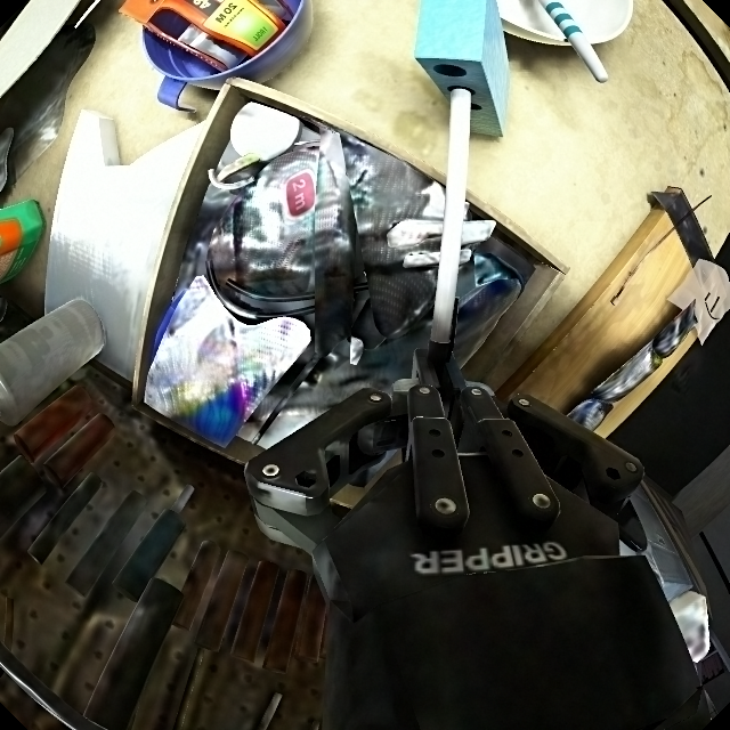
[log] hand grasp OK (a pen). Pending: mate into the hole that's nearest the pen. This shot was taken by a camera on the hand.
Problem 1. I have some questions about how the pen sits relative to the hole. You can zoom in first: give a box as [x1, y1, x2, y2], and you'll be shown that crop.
[400, 50, 520, 170]
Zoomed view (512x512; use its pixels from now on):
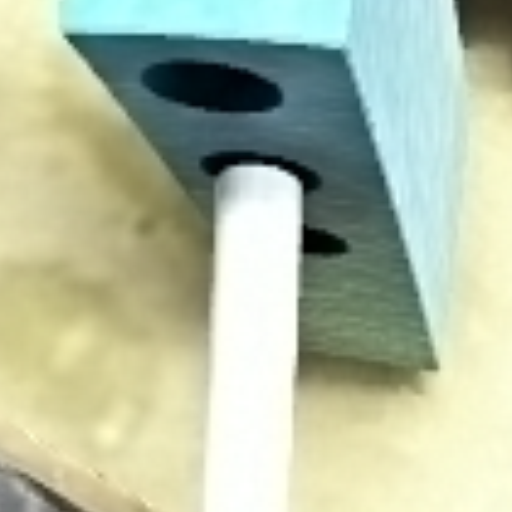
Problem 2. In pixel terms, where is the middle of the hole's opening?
[260, 173]
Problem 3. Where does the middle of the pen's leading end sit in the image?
[259, 179]
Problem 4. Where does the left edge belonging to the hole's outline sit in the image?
[198, 163]
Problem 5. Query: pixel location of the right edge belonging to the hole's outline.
[322, 184]
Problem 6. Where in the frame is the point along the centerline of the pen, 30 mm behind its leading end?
[246, 446]
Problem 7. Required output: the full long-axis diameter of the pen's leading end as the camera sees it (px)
85 px
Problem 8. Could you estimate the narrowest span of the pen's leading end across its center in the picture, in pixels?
31 px
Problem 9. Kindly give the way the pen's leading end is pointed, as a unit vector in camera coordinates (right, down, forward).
[0.06, -0.92, -0.39]
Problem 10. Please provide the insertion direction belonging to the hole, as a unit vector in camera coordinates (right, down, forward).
[0.11, -0.87, -0.48]
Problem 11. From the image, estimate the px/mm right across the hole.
10.0
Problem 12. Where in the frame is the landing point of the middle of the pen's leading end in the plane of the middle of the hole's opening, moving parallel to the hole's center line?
[261, 162]
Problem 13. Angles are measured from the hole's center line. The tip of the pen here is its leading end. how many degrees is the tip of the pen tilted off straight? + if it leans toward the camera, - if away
-6°
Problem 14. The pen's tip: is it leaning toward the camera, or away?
away
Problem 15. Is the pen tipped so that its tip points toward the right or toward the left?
Its tip points toward the left.
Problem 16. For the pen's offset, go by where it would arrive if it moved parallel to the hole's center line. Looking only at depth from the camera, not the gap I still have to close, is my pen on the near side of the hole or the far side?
It's on the near side.
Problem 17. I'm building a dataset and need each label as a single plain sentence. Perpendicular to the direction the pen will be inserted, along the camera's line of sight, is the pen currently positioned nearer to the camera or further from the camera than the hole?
It is positioned nearer to the camera.
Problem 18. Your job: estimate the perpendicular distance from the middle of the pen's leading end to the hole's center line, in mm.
3.5 mm
